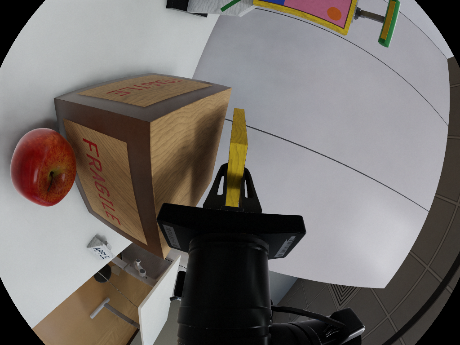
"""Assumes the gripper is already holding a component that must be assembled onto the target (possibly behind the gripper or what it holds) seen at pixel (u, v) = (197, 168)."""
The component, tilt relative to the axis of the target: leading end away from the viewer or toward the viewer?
toward
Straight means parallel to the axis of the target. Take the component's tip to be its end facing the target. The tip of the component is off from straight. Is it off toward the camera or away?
toward
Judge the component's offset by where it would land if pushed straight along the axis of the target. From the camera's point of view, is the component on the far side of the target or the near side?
The far side
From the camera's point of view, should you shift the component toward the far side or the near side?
The near side
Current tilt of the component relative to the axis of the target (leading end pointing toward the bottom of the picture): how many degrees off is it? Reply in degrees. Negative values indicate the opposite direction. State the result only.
14
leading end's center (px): [227, 176]
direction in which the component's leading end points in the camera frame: [-0.99, -0.10, -0.01]
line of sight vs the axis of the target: 74°
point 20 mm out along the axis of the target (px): [210, 172]
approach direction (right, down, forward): [-0.94, -0.33, 0.09]
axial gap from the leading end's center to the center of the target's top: 4.1 cm
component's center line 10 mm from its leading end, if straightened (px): [233, 178]
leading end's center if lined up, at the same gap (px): [225, 178]
